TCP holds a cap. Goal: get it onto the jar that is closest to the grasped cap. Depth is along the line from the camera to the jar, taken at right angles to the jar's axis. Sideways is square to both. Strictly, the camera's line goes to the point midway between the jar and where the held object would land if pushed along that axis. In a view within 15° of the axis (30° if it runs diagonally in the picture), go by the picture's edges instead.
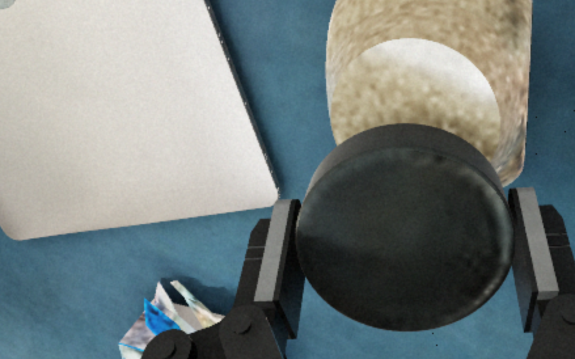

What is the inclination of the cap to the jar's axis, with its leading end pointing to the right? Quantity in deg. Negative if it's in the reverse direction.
-10

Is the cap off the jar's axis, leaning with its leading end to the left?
Yes

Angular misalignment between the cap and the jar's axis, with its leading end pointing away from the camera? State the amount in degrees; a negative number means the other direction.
+4

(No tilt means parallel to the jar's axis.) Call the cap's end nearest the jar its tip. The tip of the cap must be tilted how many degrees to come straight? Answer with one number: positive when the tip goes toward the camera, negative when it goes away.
+4°

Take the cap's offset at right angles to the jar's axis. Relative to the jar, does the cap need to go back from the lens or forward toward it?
Forward toward the lens, 27.3 mm.
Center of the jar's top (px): (412, 125)
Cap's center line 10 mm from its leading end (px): (404, 233)
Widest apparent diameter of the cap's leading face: 201 px
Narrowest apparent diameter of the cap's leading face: 172 px
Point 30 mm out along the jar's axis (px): (390, 165)
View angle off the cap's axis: 31°
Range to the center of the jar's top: 16.6 cm
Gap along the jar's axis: 7.5 mm
